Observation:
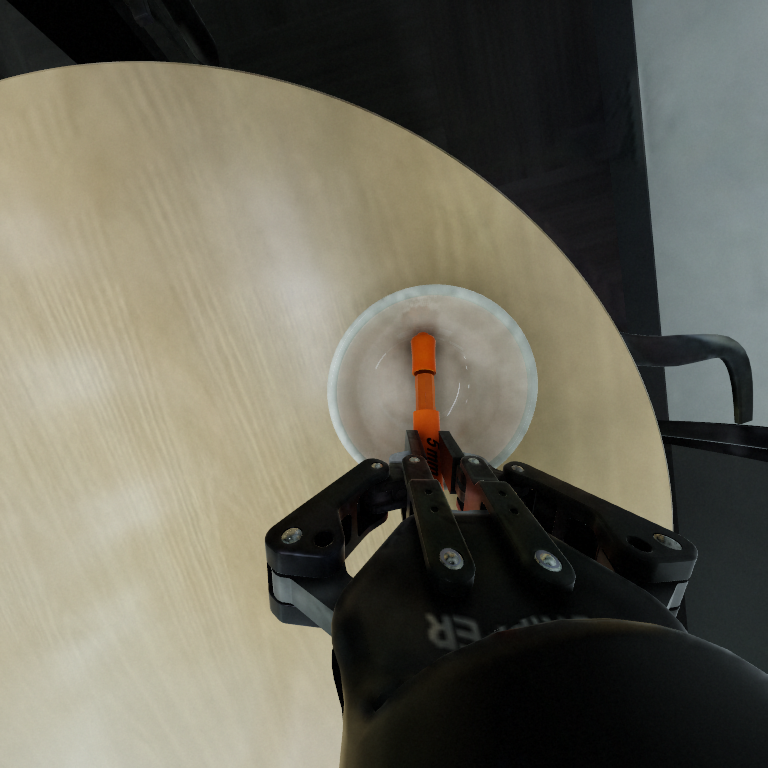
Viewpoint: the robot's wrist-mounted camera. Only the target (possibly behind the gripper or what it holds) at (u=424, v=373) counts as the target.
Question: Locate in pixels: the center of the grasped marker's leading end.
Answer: (424, 376)
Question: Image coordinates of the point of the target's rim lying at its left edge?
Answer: (413, 373)
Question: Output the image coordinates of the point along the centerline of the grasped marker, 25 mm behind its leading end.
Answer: (425, 409)
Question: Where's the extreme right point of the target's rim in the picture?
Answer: (434, 373)
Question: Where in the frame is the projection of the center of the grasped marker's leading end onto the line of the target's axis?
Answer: (424, 376)
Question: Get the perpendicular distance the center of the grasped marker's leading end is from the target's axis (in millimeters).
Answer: 0.3 mm
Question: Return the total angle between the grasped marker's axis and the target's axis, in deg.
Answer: 0°
